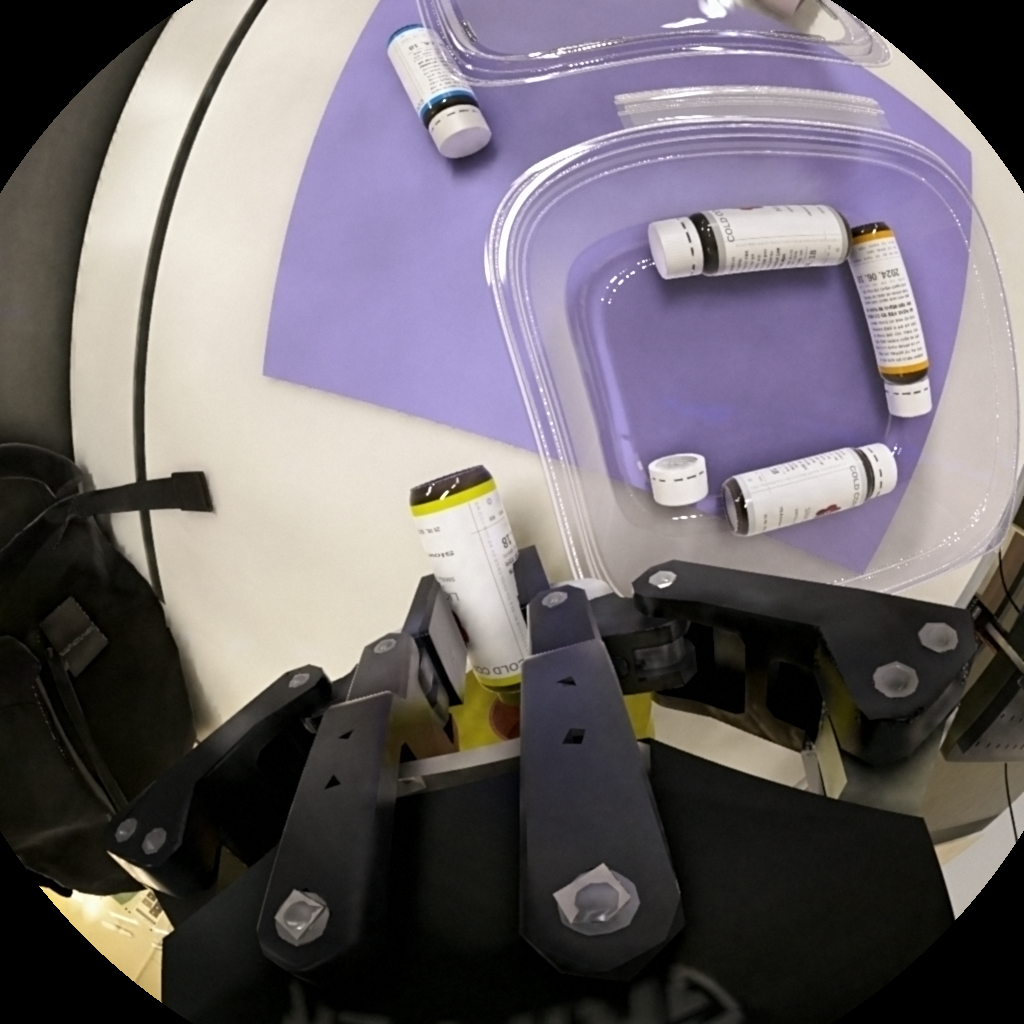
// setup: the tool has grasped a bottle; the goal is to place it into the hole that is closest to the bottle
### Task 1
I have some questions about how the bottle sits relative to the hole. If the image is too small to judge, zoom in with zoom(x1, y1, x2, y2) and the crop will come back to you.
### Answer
zoom(150, 410, 640, 900)
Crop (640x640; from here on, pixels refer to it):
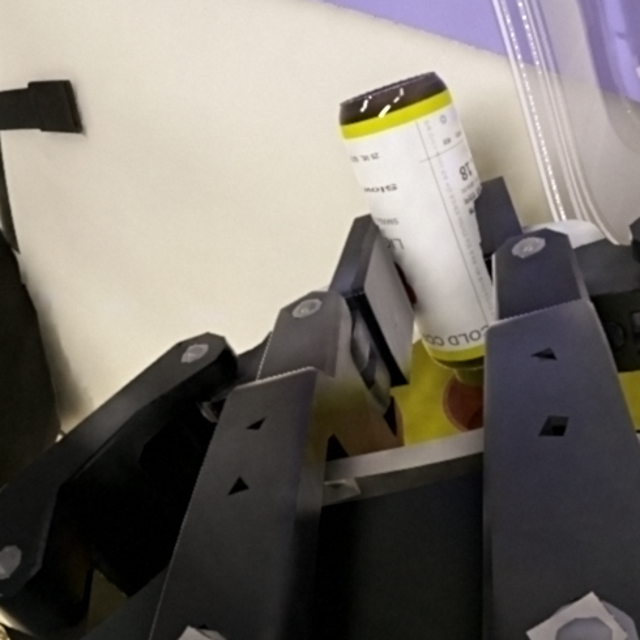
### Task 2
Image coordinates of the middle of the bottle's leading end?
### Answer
(487, 364)
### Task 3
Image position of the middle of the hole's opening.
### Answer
(503, 388)
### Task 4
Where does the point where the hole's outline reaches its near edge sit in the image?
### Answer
(519, 429)
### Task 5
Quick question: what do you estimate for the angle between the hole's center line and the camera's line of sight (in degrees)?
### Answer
45°
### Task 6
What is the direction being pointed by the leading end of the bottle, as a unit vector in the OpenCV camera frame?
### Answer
[0.30, 0.94, 0.18]
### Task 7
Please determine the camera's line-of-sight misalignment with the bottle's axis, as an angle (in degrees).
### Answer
56°
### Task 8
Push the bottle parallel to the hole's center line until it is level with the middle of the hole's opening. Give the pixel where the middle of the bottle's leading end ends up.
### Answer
(497, 391)
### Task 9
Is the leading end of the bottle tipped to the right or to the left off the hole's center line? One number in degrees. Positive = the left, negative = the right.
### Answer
-1
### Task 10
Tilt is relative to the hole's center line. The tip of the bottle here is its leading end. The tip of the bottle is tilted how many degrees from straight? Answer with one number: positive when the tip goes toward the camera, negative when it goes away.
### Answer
+8°
